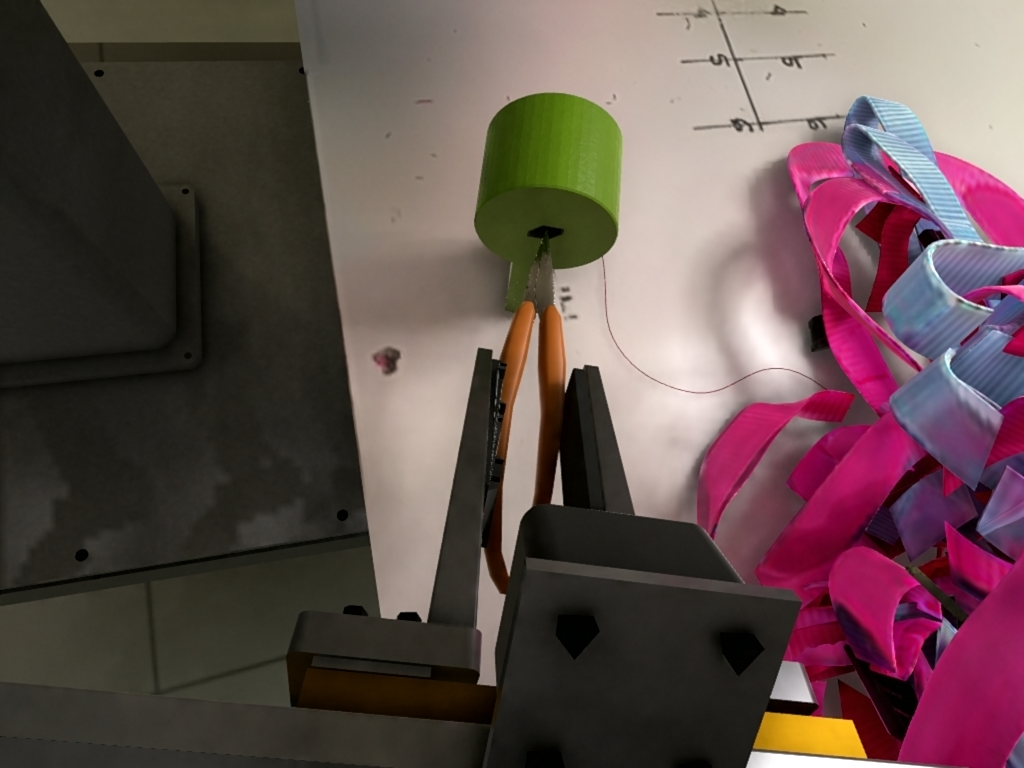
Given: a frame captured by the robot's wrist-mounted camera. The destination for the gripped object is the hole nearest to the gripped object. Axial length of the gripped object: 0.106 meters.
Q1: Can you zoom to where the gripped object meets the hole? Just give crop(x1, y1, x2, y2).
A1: crop(500, 200, 610, 310)
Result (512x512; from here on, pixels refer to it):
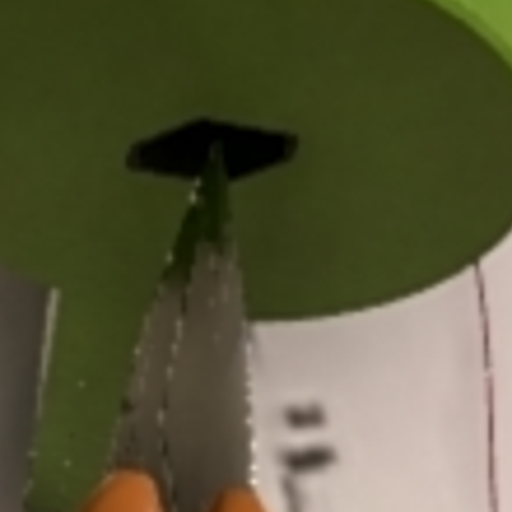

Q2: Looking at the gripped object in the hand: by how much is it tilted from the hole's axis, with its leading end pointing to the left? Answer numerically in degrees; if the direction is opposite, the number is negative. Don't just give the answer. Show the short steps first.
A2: Leading end at (216, 137)
20 mm back along its center line: (188, 409)
If it were straight, that would be at (189, 407)
The difference has a component of 1.3 px to the left
At about 15.83 px/mm, that's 1.3 / 15.83 = 0.1 mm
Its rear end leans asin(0.1 / 20) = 0° that way
Final answer: 0

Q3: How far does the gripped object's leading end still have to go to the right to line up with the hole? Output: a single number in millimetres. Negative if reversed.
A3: -0.2

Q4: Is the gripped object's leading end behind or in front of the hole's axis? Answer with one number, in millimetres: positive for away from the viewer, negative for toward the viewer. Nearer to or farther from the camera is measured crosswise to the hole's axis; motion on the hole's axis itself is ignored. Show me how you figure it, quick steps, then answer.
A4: Leading end at (216, 137), hole at (211, 152)
Gap along the axis ≈ 1.0 mm
Pushed straight in, it lands at (217, 124)
Its miss has a component of 28.3 px toward the viewer
Scale that way ≈ 8.73 px/mm
Offset = 28.3 / 8.73 = 3.2 mm
Final answer: -3.2
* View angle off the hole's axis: 56°
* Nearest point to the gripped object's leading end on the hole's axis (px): (210, 165)
